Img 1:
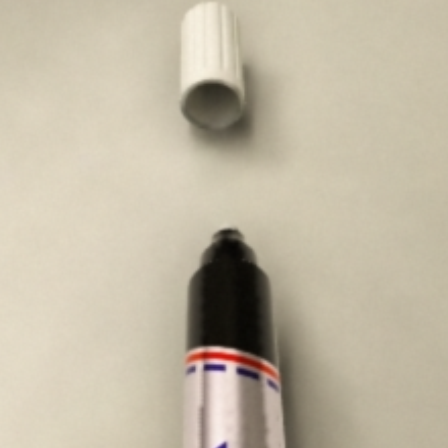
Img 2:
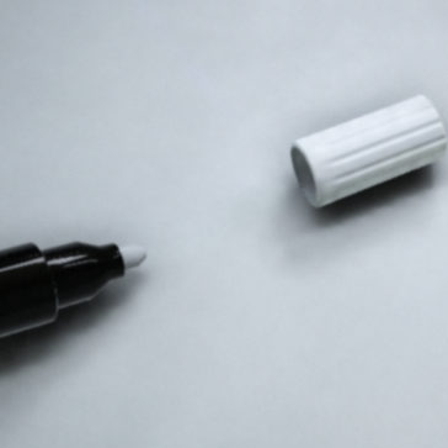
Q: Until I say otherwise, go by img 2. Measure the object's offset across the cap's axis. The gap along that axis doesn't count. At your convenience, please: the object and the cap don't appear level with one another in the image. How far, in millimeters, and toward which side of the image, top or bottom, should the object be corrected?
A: Toward the top, 3 mm

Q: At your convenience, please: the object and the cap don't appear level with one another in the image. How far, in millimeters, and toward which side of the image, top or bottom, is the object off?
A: Toward the bottom, 3 mm

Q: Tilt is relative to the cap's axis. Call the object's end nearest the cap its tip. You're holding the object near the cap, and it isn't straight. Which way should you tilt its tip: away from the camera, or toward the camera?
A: toward

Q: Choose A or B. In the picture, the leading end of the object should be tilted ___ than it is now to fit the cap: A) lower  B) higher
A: B
